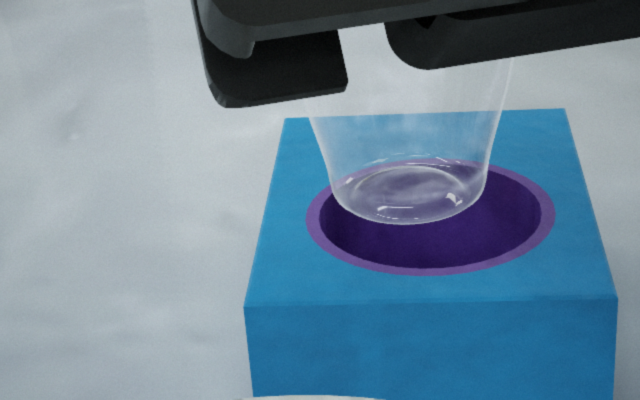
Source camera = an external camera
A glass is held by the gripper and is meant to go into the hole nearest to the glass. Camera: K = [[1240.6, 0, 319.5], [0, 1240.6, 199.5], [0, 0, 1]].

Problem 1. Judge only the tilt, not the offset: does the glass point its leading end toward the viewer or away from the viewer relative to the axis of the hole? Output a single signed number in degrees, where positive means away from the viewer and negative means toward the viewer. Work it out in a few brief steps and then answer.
If it were straight, the glass would be seen about 63° from end-on
It's seen about 64° from end-on
Its tail end leans 64 - 63 = 1° away from the viewer, so its leading end points toward the viewer
Answer: -1
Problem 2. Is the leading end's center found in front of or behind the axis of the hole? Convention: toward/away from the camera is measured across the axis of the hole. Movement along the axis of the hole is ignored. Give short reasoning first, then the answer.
Leading end at (408, 195), hole at (429, 212)
Gap along the axis ≈ 3.0 mm
Pushed straight in, it lands at (409, 207)
Its miss has a component of 5.4 px away from the viewer
Scale that way ≈ 2.11 px/mm
Offset = 5.4 / 2.11 = 2.6 mm
Answer: behind
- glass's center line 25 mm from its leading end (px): (404, 90)
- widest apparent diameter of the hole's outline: 222 px
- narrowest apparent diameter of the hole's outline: 104 px
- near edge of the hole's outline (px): (432, 268)
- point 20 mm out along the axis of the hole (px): (426, 129)
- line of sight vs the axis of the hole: 62°
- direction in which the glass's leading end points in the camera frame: [0.07, 0.89, 0.45]
